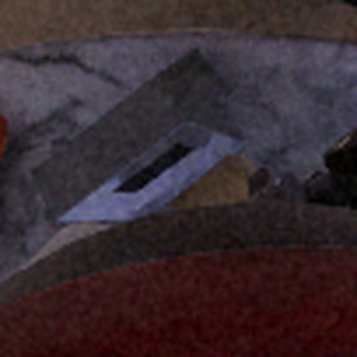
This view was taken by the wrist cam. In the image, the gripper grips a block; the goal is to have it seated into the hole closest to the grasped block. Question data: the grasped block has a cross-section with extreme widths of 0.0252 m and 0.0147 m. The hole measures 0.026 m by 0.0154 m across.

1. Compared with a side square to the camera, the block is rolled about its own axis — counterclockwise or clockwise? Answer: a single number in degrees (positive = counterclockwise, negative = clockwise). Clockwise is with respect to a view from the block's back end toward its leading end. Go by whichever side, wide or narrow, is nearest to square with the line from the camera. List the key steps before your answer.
Across its leading end, its midline runs from (179, 201) to (238, 153)
Square to the camera, that would run from (174, 200) to (242, 156)
So it's rolled about 21° counterclockwise
=> 21
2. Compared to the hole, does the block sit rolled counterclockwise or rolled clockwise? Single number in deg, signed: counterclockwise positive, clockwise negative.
5
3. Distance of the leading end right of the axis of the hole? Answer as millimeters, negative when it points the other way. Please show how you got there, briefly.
Leading end at (208, 178), hole at (155, 169)
Gap along the axis ≈ 11.1 mm
Pushed straight in, it lands at (191, 148)
Its miss has a component of 42.1 px right
Scale that way ≈ 3.16 px/mm
Offset = 42.1 / 3.16 = 13.3 mm
=> 13.3
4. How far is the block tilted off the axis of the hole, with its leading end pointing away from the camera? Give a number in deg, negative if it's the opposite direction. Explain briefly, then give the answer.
If it were straight, the block would be seen about 76° from end-on
It's seen about 74° from end-on
Its back end leans 76 - 74 = 2° toward the camera, so its leading end points away from the camera
=> 2
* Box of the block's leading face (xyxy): [168, 152, 247, 202]
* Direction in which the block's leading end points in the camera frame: [-0.51, -0.72, 0.46]
